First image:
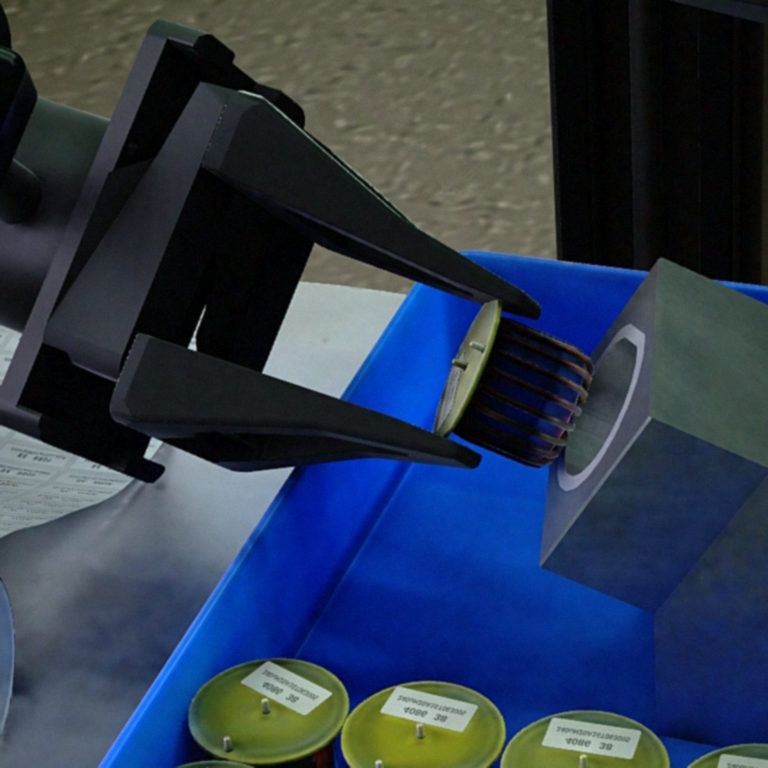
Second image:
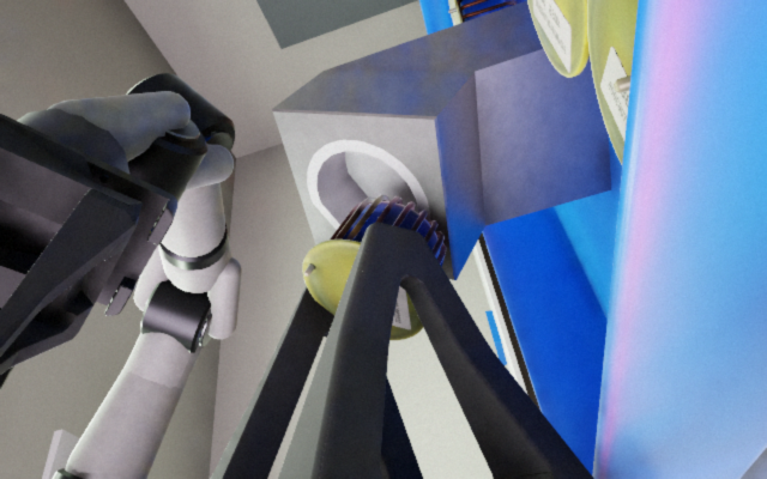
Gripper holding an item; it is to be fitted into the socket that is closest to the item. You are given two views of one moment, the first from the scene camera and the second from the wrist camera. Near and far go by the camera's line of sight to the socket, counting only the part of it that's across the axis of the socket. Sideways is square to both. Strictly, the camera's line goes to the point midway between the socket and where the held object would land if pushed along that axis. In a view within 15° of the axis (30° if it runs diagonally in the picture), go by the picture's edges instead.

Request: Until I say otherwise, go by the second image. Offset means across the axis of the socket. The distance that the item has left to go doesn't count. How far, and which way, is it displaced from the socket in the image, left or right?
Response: 13.4 mm right

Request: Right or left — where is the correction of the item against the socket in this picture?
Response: Left

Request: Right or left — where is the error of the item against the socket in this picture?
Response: Right

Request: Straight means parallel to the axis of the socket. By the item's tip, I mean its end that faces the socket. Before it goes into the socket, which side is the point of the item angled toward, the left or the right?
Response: It's angled toward the left.

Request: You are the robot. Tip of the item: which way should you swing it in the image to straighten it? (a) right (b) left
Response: a

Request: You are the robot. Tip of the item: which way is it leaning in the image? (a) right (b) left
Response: b
